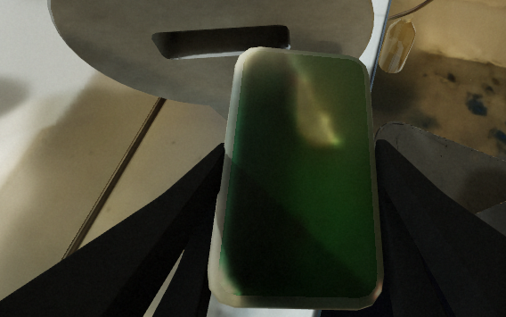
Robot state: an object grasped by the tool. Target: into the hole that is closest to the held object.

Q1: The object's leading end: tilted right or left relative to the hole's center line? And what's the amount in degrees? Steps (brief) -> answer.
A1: Leading end at [302, 57]
50 mm back along its center line: [297, 203]
If it were straight, that would be at [313, 200]
The difference has a component of 14.0 px left
At about 3.32 px/mm, that's 14.0 / 3.32 = 4.2 mm
Its tail end leans asin(4.2 / 50) = 5° that way, so its leading end points right
=> 5° right
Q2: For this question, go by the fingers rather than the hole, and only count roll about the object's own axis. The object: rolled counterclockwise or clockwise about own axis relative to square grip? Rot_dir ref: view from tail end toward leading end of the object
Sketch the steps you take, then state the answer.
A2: Across its leading end, its midline runs from [247, 52] to [355, 62]
Square in the fingers, that would run from [248, 56] to [357, 58]
So it's rolled about 9° clockwise
=> Clockwise
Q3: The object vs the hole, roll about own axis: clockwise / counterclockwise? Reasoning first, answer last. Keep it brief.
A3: Across its leading end, its midline runs from [247, 52] to [355, 62]
Matched to the hole, that would run from [248, 56] to [357, 58]
So it's rolled about 10° clockwise
=> Clockwise
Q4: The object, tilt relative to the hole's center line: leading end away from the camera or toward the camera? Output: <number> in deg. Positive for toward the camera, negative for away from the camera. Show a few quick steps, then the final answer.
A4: Leading end at [302, 57]
50 mm back along its center line: [297, 203]
If it were straight, that would be at [313, 200]
The difference has a component of 3.6 px away from the camera
At about 0.76 px/mm, that's 3.6 / 0.76 = 4.7 mm
Its tail end leans asin(4.7 / 50) = 5° that way, so its leading end points toward the camera
=> 5
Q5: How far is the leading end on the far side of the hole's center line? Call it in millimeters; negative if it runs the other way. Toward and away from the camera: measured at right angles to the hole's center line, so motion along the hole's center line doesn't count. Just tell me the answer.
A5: -2.9
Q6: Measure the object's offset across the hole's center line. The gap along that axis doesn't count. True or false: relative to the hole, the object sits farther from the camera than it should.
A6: False
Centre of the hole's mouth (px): [223, 43]
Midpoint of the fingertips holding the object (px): [302, 156]
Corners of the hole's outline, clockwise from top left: [147, 33], [288, 24], [291, 52], [165, 60]
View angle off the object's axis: 62°
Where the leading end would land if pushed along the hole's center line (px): [300, 38]
